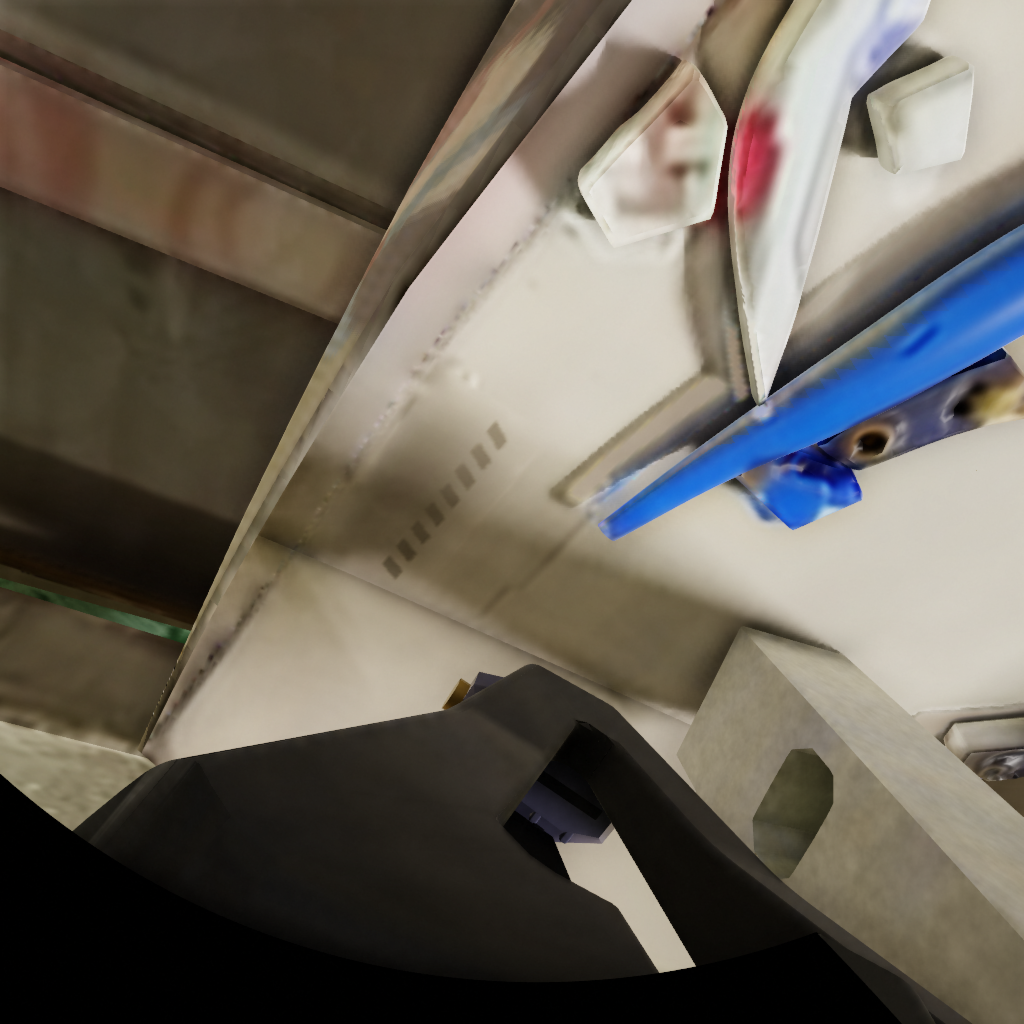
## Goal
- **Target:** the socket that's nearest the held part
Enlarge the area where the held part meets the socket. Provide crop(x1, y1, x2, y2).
crop(340, 414, 950, 1024)
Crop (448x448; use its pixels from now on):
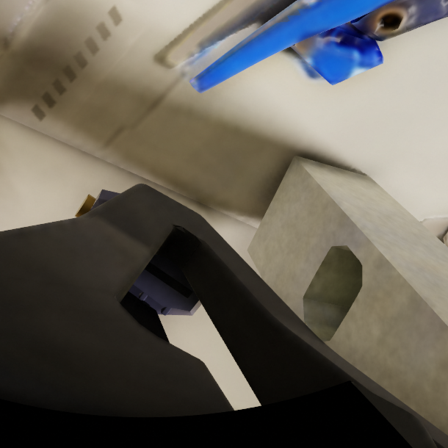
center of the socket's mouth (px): (330, 292)
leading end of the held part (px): (207, 290)
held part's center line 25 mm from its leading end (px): (97, 215)
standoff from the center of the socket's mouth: 27.6 mm
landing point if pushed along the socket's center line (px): (329, 315)

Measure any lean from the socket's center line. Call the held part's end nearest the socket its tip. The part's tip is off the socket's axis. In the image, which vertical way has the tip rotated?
Down

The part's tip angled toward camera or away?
toward

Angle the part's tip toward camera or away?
away
